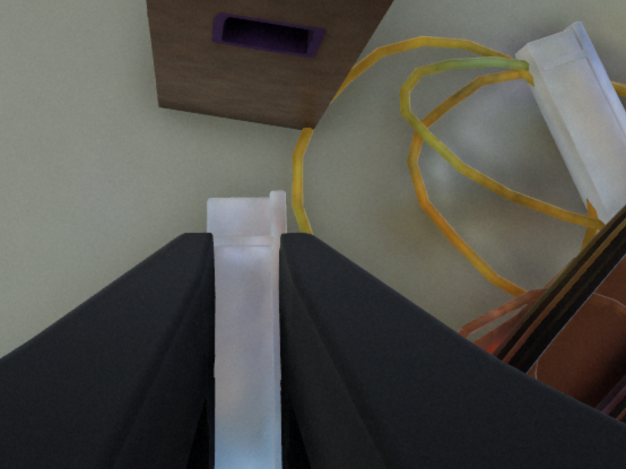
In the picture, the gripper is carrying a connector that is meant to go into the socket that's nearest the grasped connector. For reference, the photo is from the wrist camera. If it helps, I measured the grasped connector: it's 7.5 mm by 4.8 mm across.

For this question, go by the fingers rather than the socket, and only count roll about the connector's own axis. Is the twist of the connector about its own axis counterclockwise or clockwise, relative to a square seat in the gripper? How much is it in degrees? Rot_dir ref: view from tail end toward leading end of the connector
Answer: 1° counterclockwise

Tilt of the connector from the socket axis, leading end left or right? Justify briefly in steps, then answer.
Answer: Leading end at (246, 195)
20 mm back along its center line: (248, 410)
If it were straight, that would be at (215, 407)
The difference has a component of 33.2 px right
At about 10.98 px/mm, that's 33.2 / 10.98 = 3.0 mm
Its tail end leans asin(3.0 / 20) = 9° that way, so its leading end points left
So: Left

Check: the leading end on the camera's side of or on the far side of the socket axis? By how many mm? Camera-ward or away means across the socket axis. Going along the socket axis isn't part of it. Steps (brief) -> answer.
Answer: Leading end at (246, 195), socket at (266, 36)
Gap along the axis ≈ 15.0 mm
Pushed straight in, it lands at (267, 53)
Its miss has a component of 17.2 px away from the camera
Scale that way ≈ 4.02 px/mm
Offset = 17.2 / 4.02 = 4.3 mm
So: 4.3 mm to the far side

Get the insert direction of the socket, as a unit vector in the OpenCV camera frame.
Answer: [0.15, -0.96, 0.24]

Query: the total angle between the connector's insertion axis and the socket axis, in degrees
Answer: 9
